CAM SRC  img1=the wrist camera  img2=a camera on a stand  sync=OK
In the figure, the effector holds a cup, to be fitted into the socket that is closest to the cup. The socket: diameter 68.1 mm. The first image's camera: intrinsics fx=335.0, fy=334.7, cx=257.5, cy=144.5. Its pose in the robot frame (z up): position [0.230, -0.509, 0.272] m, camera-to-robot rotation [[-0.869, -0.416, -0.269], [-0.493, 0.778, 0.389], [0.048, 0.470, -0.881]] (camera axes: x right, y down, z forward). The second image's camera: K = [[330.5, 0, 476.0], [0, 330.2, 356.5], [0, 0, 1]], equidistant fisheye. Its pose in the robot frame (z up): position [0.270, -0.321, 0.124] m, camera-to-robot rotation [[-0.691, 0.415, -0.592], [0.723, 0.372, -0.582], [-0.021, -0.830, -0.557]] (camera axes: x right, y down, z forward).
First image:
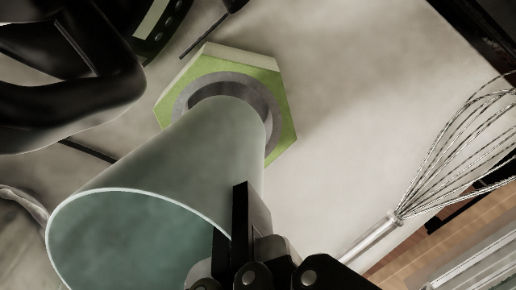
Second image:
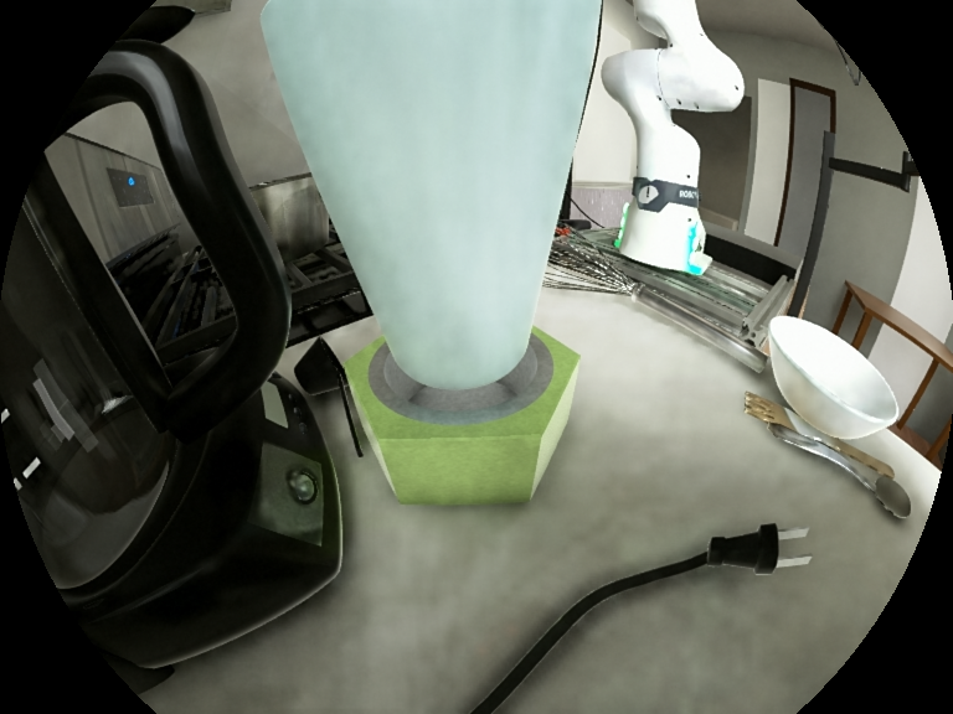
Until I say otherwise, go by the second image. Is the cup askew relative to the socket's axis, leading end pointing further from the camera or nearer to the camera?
further
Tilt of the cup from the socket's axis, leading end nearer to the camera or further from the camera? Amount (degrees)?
further, 12°
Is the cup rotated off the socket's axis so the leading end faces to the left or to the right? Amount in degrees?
right, 2°
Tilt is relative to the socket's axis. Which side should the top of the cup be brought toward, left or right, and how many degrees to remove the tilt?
Right, 2°
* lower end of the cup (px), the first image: [227, 130]
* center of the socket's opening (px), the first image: [227, 125]
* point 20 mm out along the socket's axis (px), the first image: [226, 137]
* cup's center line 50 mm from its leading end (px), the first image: [207, 169]
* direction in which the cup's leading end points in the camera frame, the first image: [0.16, -0.49, 0.85]
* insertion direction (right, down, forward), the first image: [-0.05, -0.47, 0.88]
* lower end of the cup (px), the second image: [459, 340]
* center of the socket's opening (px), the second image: [460, 358]
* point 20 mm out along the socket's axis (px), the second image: [457, 318]
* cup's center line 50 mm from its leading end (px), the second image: [449, 232]
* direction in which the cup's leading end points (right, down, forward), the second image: [0.04, 0.69, 0.72]
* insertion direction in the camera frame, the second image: [0.02, 0.83, 0.56]
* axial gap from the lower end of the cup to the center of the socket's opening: 9.2 mm
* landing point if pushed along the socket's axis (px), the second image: [460, 358]
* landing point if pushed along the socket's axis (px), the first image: [227, 125]
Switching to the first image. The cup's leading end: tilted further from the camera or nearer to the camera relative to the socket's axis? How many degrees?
nearer, 3°
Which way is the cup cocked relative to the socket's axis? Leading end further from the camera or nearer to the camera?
nearer
